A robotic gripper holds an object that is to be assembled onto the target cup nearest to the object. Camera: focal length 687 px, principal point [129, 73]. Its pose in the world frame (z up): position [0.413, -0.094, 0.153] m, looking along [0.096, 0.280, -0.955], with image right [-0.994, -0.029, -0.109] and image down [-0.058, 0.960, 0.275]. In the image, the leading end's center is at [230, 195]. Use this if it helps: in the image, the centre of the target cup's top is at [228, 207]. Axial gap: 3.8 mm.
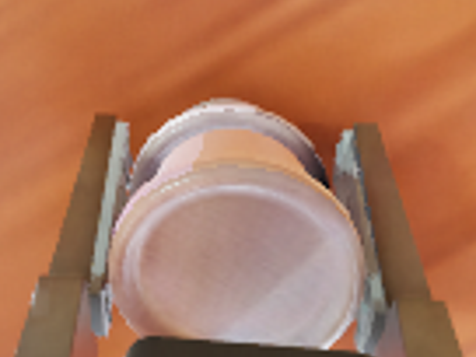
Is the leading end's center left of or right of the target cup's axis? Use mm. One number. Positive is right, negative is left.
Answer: 1

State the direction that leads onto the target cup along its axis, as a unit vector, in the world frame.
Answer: [0.00, 0.00, -1.00]

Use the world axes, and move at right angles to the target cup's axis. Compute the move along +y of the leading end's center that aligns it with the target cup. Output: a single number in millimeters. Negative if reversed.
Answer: 5

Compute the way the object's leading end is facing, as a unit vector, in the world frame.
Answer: [0.00, -0.10, -1.00]

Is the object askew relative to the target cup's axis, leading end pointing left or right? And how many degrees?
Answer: 1° right

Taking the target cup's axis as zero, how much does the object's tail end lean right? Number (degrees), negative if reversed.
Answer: -1

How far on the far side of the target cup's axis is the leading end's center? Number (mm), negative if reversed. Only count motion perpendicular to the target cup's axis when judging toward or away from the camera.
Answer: -4

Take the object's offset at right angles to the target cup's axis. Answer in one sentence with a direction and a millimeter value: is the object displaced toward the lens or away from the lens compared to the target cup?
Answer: It is displaced 4 mm toward the lens.

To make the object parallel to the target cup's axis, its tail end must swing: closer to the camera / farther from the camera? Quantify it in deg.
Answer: 6° closer

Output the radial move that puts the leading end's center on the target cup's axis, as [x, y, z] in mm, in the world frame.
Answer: [0.1, 4.5, 0.0]
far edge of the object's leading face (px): [235, 260]
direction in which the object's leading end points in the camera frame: [0.12, -0.37, 0.92]
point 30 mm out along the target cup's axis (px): [233, 294]
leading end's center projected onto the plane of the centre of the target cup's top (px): [230, 187]
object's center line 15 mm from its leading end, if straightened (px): [233, 234]
